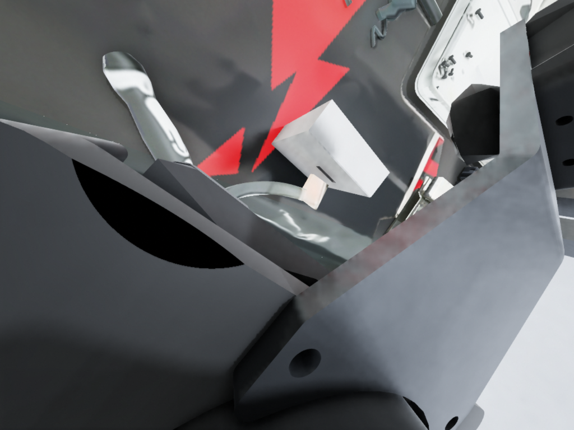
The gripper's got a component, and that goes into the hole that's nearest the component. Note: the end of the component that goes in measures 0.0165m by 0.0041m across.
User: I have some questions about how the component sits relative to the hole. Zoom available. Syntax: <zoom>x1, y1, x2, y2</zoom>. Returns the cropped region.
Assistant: <zoom>240, 140, 360, 260</zoom>
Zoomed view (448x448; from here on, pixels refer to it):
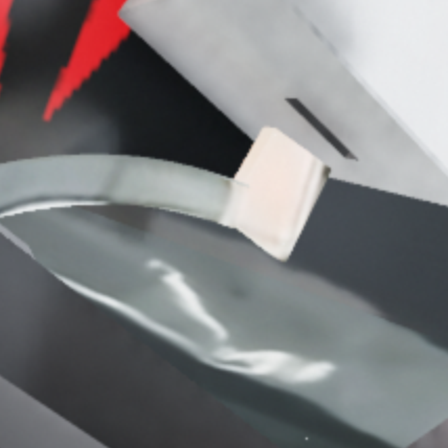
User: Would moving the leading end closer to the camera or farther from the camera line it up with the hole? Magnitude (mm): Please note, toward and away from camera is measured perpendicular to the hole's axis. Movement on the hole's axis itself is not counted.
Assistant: farther, 2 mm
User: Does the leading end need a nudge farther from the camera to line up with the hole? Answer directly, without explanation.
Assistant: yes
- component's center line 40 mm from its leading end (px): [170, 323]
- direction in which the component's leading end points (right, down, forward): [0.61, -0.79, -0.01]
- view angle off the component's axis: 76 deg
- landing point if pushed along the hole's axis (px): [322, 125]
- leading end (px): [306, 148]
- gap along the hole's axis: 5 mm
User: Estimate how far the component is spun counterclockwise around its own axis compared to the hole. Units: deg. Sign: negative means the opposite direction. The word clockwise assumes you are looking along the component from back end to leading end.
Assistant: 0
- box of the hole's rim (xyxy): [283, 97, 360, 161]
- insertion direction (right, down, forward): [0.61, -0.80, -0.01]
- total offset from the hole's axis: 2 mm
